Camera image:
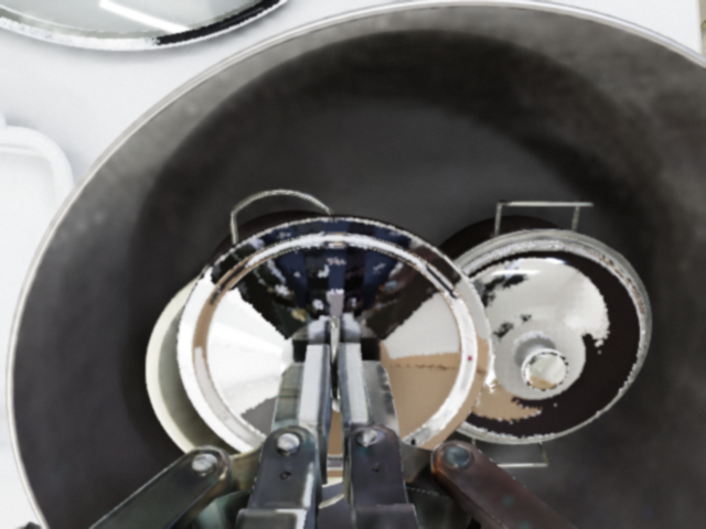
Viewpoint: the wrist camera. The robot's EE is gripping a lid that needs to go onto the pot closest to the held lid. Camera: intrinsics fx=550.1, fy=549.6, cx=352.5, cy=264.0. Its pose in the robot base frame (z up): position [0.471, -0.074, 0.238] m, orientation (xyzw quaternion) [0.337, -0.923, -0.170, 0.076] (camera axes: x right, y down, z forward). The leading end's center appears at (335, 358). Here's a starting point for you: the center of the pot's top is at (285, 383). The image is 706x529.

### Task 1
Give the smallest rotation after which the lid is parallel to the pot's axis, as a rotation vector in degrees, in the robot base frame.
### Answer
[4, 3, 0]
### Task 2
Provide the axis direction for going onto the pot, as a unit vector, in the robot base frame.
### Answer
[0.00, 0.00, -1.00]
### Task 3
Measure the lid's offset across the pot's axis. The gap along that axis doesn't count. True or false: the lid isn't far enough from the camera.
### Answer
True
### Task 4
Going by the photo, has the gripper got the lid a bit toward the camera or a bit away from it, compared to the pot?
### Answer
A bit toward the camera, 18.5 mm.
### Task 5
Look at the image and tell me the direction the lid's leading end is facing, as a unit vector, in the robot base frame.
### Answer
[0.04, -0.06, -1.00]
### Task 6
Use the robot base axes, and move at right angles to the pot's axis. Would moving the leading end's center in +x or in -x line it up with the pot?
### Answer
+x
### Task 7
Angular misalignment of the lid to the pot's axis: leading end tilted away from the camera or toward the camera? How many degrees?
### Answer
4° toward
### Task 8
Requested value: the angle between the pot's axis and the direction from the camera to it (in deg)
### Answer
34
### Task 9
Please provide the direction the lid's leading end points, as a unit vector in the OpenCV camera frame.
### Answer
[-0.02, -0.44, 0.90]
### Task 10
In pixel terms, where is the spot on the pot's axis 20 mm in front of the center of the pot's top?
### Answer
(280, 418)
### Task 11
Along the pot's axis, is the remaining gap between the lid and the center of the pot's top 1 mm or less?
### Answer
No
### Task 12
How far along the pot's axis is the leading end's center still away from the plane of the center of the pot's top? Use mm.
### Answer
11.4 mm
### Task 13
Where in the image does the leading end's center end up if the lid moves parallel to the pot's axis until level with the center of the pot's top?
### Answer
(335, 341)
